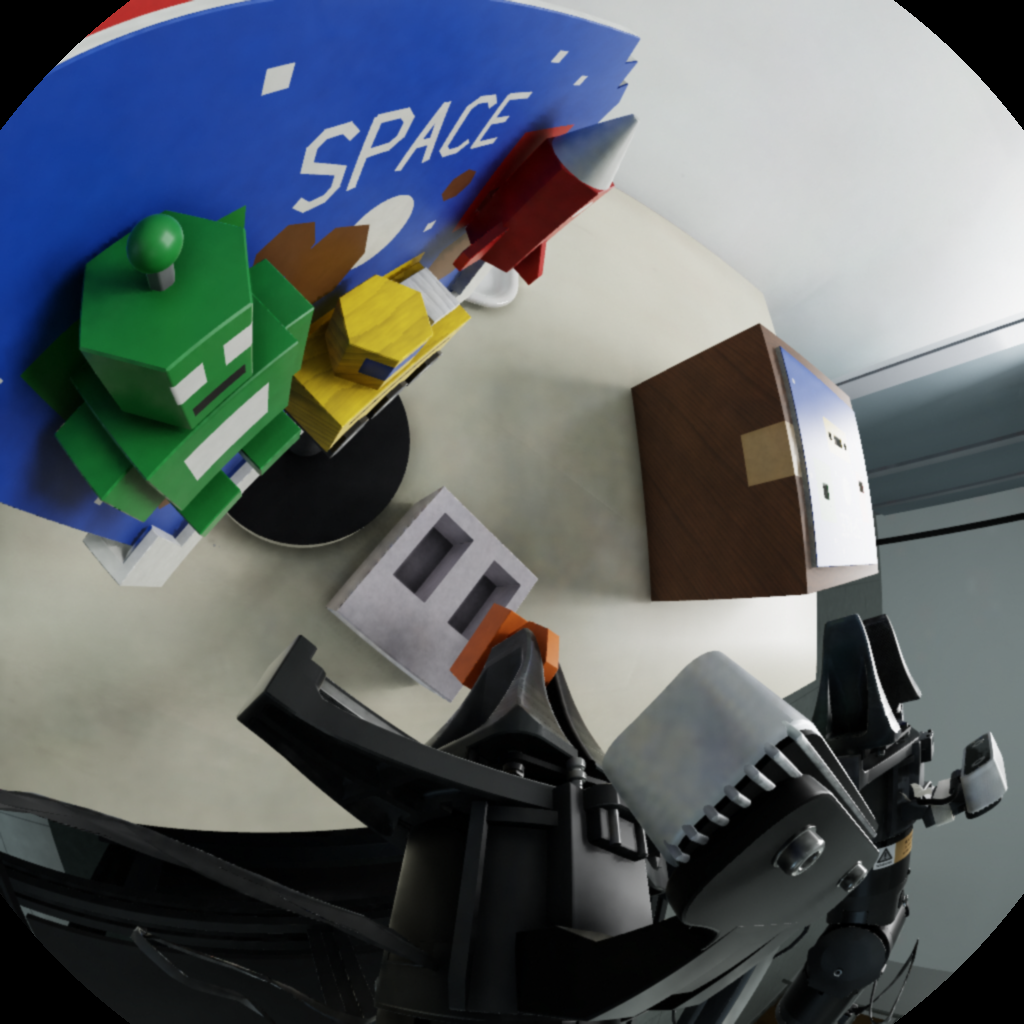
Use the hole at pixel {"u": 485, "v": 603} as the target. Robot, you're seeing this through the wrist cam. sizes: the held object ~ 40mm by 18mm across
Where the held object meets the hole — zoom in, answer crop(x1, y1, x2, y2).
crop(310, 420, 620, 730)
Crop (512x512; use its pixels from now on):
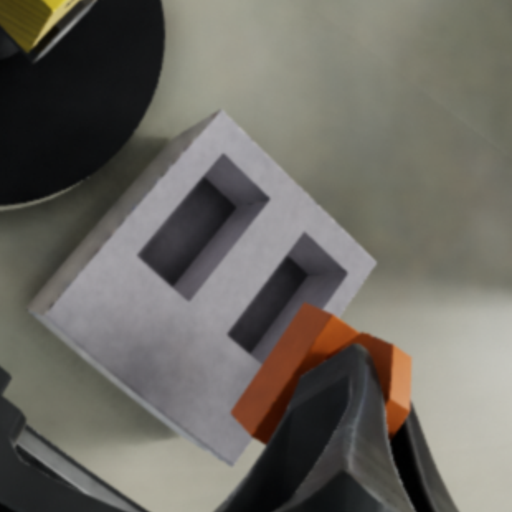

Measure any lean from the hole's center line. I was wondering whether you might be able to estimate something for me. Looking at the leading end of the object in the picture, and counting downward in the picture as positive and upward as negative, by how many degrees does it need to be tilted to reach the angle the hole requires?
+9°

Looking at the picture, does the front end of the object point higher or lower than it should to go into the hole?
higher

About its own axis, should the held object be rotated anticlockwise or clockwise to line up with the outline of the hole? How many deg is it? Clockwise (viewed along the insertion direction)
7 degrees clockwise

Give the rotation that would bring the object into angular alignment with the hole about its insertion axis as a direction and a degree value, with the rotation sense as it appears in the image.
clockwise 7 deg

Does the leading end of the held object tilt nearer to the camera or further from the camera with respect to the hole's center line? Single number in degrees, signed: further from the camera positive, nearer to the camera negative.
5

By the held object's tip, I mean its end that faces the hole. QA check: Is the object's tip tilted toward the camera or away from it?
The tip is tilted 5° away from the camera.

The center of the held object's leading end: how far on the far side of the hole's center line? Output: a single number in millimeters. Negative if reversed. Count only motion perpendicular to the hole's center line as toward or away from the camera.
-7

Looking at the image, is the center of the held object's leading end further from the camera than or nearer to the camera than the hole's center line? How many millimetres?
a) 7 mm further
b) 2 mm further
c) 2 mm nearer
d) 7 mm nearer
d

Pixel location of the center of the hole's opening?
[290, 302]

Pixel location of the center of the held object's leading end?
[290, 372]

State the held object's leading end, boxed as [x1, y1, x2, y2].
[229, 301, 348, 440]

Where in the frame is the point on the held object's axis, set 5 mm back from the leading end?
[296, 376]

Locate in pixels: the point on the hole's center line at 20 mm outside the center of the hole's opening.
[319, 304]

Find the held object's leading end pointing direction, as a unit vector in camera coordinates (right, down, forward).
[-0.40, 0.03, 0.92]

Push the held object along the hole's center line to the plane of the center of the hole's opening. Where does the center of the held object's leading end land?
[260, 365]
